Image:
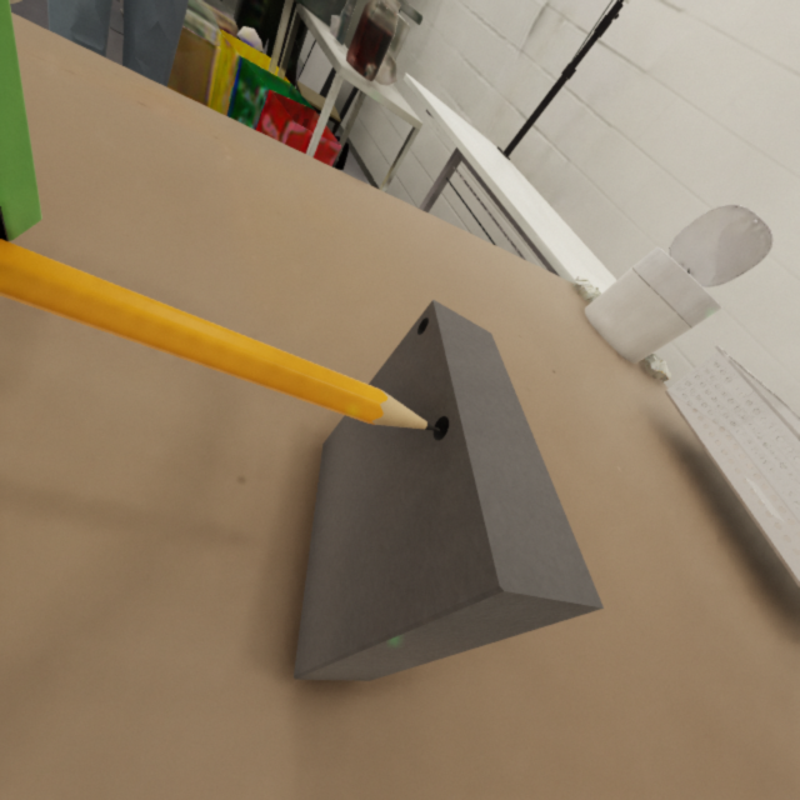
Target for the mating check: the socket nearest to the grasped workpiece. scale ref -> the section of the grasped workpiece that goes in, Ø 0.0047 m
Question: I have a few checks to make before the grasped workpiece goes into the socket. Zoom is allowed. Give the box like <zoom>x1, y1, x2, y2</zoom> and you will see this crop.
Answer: <zoom>250, 300, 480, 530</zoom>
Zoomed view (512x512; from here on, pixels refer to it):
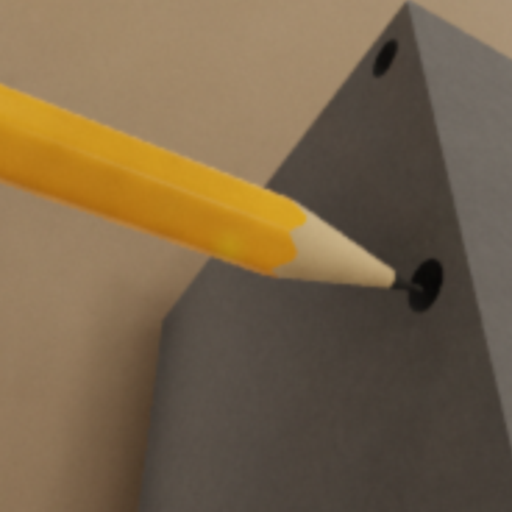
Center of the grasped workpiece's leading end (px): (423, 291)
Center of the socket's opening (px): (424, 285)
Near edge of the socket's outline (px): (439, 291)
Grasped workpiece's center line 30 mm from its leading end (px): (130, 182)
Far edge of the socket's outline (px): (411, 280)
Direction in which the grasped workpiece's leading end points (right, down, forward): [0.85, 0.34, 0.40]
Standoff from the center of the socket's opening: 0.0026 m
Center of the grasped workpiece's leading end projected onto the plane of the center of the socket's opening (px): (444, 299)
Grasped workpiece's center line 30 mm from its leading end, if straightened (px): (133, 177)
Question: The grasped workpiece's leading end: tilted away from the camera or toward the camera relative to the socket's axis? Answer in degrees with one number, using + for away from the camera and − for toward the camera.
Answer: -1
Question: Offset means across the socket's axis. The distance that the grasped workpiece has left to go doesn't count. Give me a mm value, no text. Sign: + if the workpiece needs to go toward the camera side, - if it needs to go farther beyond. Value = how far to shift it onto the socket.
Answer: -4.2
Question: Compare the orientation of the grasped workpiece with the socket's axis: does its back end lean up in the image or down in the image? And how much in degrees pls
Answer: Down, 1°
